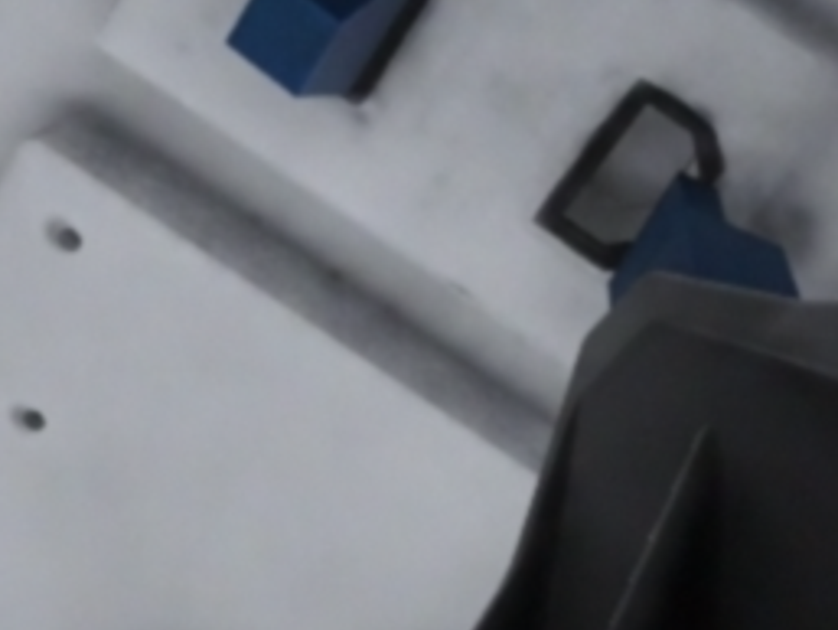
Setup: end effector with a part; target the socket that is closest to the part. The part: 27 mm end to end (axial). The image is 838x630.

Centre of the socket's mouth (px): (637, 185)
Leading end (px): (672, 241)
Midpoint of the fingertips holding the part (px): (678, 333)
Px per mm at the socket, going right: 8.8
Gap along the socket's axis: 1.6 mm
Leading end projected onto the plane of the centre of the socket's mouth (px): (673, 234)
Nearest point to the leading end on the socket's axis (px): (635, 191)
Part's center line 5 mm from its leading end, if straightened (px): (666, 264)
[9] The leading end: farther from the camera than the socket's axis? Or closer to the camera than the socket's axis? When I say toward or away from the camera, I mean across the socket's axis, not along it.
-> Farther
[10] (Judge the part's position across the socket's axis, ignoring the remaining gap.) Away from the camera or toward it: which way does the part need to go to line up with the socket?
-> toward
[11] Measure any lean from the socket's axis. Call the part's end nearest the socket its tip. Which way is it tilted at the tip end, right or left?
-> left
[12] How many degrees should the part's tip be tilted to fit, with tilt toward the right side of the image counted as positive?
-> 13°
